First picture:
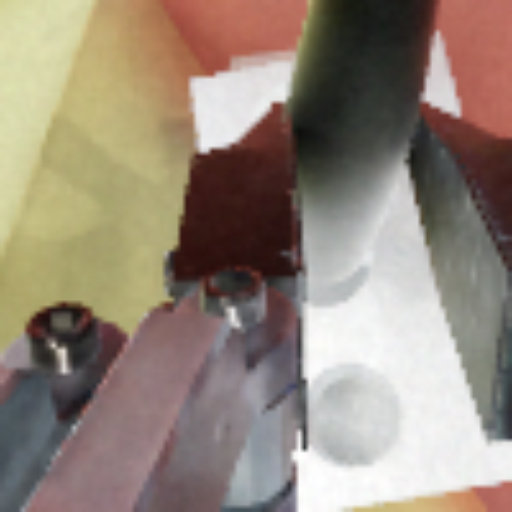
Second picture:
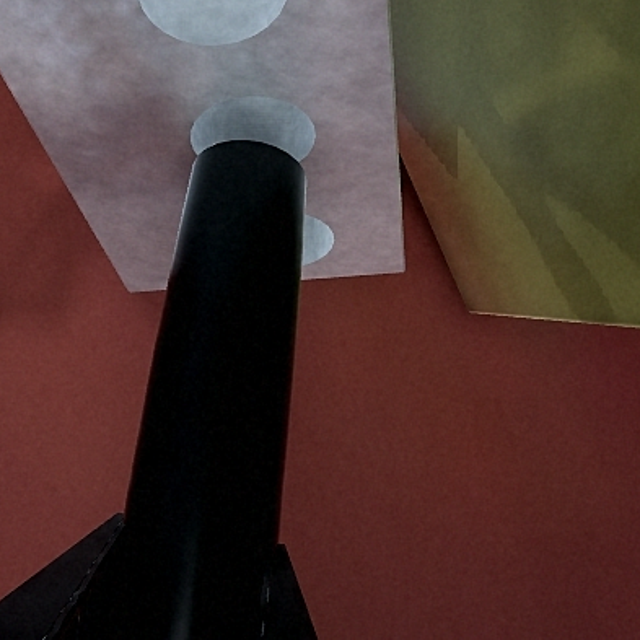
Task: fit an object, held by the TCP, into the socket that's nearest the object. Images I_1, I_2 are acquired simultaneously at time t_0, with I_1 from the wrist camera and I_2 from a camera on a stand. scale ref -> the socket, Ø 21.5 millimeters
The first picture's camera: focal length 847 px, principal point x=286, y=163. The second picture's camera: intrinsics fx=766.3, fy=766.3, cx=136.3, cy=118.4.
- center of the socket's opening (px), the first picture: x=322, y=259
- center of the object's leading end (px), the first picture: x=323, y=241
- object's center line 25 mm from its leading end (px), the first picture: x=330, y=205
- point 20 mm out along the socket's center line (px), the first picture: x=315, y=238
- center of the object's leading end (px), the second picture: x=249, y=171
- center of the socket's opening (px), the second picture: x=252, y=138
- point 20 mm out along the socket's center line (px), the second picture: x=255, y=235
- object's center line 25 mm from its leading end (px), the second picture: x=231, y=304
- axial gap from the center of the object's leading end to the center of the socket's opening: 5.0 mm
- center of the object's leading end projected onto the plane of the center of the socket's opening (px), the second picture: x=248, y=149
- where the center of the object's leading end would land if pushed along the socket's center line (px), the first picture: x=325, y=246
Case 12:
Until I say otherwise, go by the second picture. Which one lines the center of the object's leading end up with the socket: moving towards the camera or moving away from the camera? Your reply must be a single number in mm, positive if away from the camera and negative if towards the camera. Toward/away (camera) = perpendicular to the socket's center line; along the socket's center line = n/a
-3.0
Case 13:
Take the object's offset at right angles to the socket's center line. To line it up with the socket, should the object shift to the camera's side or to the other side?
the camera's side
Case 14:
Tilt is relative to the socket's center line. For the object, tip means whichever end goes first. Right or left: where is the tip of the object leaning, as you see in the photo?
right
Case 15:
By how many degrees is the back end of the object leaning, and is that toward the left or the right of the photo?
7°, toward the left.
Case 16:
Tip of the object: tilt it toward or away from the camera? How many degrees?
Away, 2°
